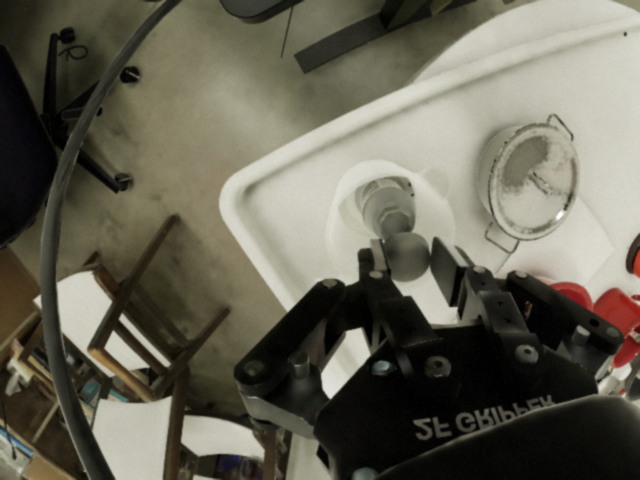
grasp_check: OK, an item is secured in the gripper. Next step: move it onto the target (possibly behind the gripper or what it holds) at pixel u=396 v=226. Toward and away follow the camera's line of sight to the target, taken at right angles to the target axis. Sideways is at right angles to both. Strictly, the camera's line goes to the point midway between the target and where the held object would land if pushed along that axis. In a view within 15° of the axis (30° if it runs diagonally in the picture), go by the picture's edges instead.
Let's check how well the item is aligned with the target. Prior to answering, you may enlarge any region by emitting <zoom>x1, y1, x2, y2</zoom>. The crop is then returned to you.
<zoom>330, 160, 460, 290</zoom>
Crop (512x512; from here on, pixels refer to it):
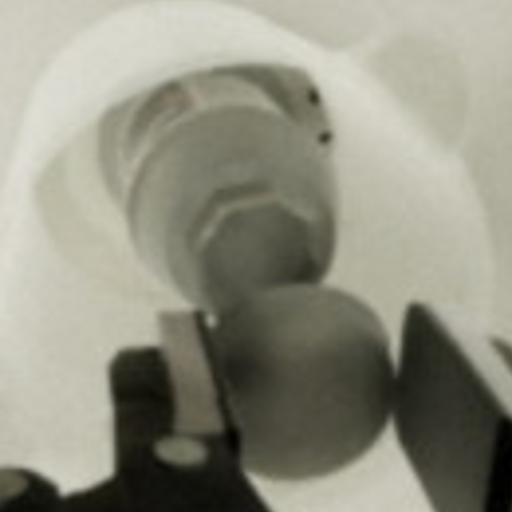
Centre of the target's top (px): (260, 261)
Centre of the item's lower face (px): (292, 372)
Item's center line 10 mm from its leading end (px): (305, 414)
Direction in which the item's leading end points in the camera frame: [0.04, -0.54, 0.84]
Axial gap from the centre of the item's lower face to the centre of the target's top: 0.0291 m
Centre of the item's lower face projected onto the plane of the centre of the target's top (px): (255, 291)
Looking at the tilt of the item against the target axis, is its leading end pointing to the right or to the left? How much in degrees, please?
Right, 4°
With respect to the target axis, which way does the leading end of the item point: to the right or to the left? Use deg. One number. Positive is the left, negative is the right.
-4
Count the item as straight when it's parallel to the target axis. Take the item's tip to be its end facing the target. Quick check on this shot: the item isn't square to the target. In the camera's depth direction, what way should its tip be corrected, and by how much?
Away from the camera, 7°
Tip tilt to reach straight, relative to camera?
7° away from the camera.
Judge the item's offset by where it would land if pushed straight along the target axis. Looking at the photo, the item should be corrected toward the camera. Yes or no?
Yes
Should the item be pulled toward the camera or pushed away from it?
pulled
